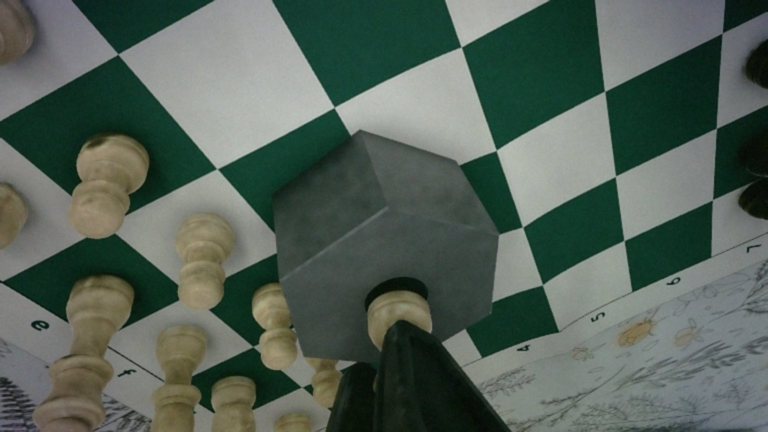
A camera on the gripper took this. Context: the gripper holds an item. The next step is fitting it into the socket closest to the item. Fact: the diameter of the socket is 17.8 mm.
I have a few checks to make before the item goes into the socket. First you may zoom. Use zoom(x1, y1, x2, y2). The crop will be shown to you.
zoom(330, 230, 450, 350)
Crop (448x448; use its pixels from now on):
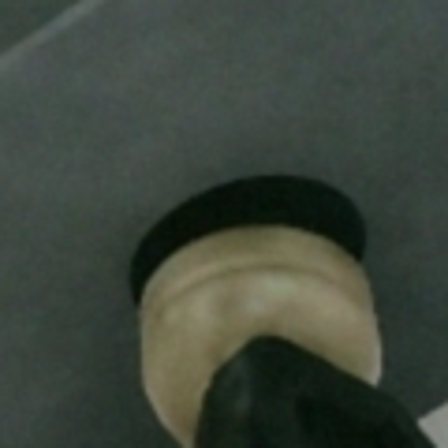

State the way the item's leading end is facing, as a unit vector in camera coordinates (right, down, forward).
[-0.05, -0.57, 0.82]

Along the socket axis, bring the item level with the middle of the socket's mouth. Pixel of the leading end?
(248, 283)

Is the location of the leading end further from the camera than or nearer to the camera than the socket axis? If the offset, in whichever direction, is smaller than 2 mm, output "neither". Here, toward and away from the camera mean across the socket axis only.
Further

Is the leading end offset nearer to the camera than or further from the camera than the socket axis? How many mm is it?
Further, 2.4 mm

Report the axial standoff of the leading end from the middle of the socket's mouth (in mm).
2.2 mm

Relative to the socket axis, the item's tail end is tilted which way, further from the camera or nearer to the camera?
Nearer

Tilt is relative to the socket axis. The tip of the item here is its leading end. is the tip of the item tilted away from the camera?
yes

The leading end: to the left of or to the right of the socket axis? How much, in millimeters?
Left, 0.5 mm

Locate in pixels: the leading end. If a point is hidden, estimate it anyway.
(255, 306)

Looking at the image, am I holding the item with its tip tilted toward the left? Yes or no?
No

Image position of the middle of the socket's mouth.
(248, 261)
